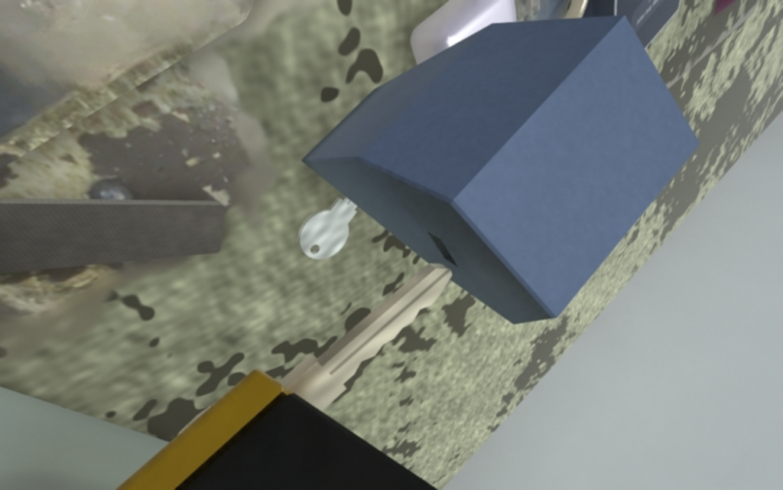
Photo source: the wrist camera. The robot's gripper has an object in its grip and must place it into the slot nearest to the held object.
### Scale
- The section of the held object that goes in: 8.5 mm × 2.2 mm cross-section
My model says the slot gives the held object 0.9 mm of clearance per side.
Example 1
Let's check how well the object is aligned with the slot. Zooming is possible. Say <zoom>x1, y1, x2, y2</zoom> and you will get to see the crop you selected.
<zoom>300, 200, 510, 410</zoom>
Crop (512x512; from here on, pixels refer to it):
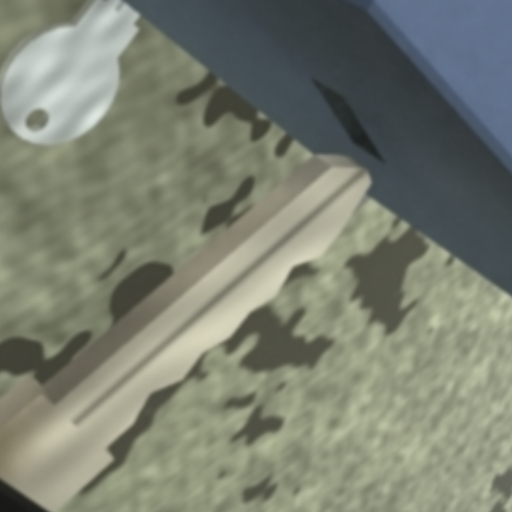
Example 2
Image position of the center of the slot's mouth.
[349, 121]
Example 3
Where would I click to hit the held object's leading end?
[359, 166]
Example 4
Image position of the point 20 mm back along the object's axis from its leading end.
[181, 322]
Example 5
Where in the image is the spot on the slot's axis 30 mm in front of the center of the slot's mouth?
[127, 365]
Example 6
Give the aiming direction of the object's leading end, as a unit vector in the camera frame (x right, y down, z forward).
[0.76, -0.62, 0.22]
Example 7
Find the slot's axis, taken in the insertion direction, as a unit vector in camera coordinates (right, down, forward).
[0.68, -0.72, 0.12]
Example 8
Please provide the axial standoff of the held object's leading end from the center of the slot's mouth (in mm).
4
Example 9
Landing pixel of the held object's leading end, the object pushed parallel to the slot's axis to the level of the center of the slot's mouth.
[386, 136]
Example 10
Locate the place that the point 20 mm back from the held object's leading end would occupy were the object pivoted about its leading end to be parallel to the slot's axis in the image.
[201, 342]
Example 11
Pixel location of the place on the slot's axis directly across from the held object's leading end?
[324, 149]
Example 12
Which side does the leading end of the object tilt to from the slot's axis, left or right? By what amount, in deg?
6° right
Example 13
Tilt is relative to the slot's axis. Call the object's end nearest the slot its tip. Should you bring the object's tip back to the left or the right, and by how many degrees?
The left, 6°
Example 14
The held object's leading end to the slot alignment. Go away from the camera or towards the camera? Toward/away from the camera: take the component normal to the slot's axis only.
Away
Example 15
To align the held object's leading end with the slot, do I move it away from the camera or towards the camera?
Away
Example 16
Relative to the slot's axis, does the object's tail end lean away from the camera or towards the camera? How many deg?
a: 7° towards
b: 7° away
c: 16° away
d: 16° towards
a
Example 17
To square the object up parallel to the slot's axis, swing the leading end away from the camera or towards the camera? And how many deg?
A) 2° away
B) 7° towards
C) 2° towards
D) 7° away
B
